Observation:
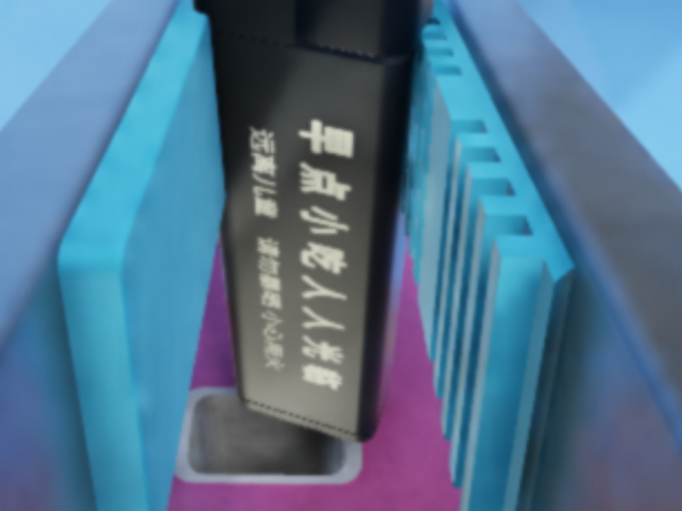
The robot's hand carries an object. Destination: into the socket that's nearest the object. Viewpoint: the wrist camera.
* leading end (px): (313, 394)
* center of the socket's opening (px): (268, 433)
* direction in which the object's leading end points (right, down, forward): [0.01, 0.73, 0.68]
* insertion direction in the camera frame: [0.00, 0.74, 0.67]
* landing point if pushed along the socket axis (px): (313, 400)
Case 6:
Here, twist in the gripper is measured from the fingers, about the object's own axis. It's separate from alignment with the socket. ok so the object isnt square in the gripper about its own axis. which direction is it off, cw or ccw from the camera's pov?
cw
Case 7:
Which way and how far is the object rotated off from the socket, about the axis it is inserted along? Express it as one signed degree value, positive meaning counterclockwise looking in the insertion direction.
-19°
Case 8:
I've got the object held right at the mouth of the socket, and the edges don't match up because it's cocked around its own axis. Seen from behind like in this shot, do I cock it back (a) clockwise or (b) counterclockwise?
b
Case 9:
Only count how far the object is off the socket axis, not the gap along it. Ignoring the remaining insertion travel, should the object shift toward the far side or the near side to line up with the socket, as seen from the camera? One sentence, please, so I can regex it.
It should shift toward the near side.
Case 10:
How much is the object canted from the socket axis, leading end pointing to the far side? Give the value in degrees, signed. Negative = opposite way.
1
